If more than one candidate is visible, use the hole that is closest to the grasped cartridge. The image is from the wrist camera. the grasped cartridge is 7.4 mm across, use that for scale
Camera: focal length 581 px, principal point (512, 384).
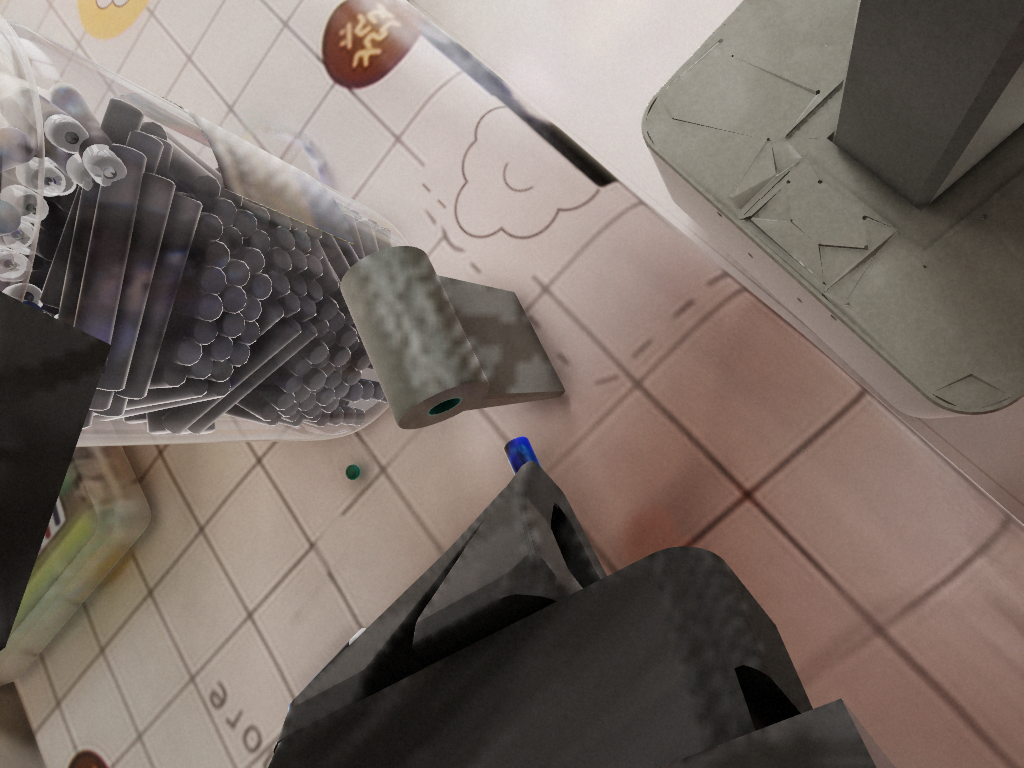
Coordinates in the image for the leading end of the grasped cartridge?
(514, 442)
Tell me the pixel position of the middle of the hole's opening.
(444, 406)
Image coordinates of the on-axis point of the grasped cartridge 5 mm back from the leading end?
(522, 457)
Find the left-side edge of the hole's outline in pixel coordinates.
(429, 413)
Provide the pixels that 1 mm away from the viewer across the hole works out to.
1.1
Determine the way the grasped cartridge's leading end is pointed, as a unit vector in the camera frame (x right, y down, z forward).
[-0.40, -0.82, 0.41]
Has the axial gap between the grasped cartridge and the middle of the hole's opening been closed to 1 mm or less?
no
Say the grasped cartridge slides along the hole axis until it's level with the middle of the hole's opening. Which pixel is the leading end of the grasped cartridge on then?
(492, 394)
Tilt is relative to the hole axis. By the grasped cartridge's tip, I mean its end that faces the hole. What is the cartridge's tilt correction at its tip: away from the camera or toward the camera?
The tip needs 9° toward the camera.
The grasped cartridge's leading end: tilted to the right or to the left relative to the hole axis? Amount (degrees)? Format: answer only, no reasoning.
1° right
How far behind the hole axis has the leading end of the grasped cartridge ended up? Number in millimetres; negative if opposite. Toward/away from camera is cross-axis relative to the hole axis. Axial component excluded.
9.3
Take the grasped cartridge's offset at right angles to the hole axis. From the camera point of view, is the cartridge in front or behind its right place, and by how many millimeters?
Behind, 9.3 mm
